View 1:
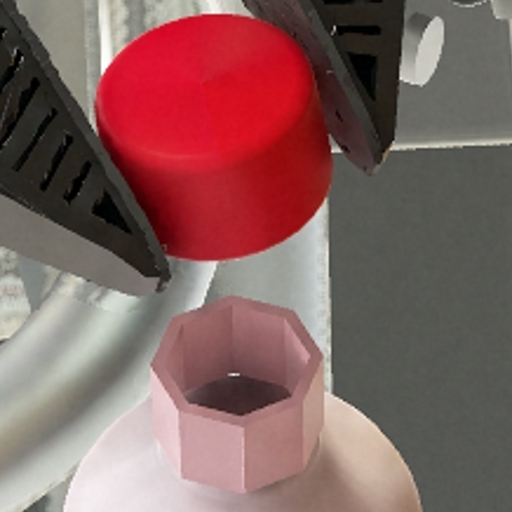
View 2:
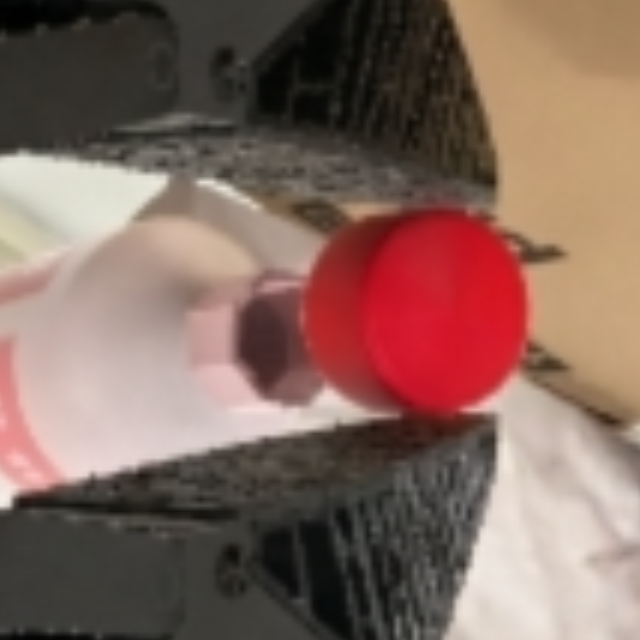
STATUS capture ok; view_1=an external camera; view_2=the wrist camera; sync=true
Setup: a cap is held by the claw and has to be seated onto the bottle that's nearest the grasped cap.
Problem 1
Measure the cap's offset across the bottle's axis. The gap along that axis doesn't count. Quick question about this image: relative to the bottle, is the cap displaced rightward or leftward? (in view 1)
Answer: It's displaced leftward.
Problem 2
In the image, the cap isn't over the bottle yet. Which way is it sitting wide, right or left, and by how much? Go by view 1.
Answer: Left, 0.9 mm
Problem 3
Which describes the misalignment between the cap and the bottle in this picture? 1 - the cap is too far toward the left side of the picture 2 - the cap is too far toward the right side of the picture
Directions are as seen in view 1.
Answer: 1
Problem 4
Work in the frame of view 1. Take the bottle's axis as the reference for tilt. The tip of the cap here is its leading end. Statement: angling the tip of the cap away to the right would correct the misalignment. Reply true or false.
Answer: false
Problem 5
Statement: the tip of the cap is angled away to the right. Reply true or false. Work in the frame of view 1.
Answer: true
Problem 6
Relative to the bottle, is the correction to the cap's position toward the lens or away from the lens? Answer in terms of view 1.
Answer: Toward the lens
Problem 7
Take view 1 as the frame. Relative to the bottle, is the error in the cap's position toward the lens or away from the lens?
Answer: Away from the lens
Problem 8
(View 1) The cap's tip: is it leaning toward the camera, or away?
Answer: toward
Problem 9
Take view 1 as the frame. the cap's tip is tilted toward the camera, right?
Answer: yes
